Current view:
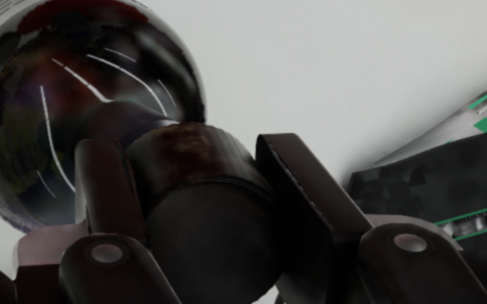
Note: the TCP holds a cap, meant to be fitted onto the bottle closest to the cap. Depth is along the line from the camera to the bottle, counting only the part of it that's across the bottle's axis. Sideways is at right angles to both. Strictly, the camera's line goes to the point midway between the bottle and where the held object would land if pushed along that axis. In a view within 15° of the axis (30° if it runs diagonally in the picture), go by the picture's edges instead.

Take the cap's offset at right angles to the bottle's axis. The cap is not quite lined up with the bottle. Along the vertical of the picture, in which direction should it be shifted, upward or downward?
Downward

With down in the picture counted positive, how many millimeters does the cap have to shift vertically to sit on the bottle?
0.9 mm

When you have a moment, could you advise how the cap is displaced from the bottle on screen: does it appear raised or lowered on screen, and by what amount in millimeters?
Raised, 0.9 mm

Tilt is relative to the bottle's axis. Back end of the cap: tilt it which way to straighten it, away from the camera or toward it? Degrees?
Away from the camera, 7°

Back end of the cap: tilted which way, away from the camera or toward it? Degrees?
Toward the camera, 7°

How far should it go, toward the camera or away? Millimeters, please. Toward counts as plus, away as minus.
-1.4 mm

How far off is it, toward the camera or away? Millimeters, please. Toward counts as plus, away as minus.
+1.4 mm

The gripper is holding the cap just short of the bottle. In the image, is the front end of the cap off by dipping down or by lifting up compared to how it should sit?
up
